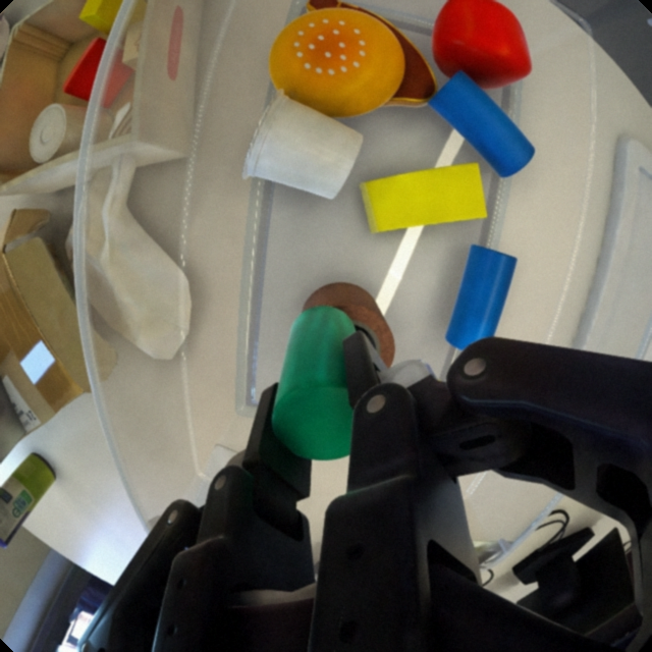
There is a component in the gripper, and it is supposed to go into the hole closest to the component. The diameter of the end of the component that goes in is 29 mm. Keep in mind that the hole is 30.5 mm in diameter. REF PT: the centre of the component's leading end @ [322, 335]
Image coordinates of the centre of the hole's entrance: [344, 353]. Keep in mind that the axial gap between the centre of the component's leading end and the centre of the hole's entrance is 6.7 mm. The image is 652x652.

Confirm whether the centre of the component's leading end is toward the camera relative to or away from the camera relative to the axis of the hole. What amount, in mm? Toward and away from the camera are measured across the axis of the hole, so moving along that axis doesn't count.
12.5 mm toward

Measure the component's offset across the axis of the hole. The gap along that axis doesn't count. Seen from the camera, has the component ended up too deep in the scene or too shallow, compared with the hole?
Too shallow

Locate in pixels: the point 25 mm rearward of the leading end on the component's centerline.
[322, 363]

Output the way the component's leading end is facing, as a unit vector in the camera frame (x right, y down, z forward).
[-0.01, -0.37, 0.93]

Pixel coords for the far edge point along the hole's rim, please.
[345, 381]

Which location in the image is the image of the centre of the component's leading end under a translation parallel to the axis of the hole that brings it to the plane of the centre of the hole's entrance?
[323, 330]

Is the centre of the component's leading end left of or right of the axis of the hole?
Left

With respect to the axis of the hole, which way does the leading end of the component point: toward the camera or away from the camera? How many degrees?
1 degree toward

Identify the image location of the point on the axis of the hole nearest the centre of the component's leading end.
[345, 359]

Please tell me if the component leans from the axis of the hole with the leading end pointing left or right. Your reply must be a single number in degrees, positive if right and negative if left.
-1

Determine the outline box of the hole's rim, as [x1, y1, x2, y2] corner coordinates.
[312, 323, 376, 381]
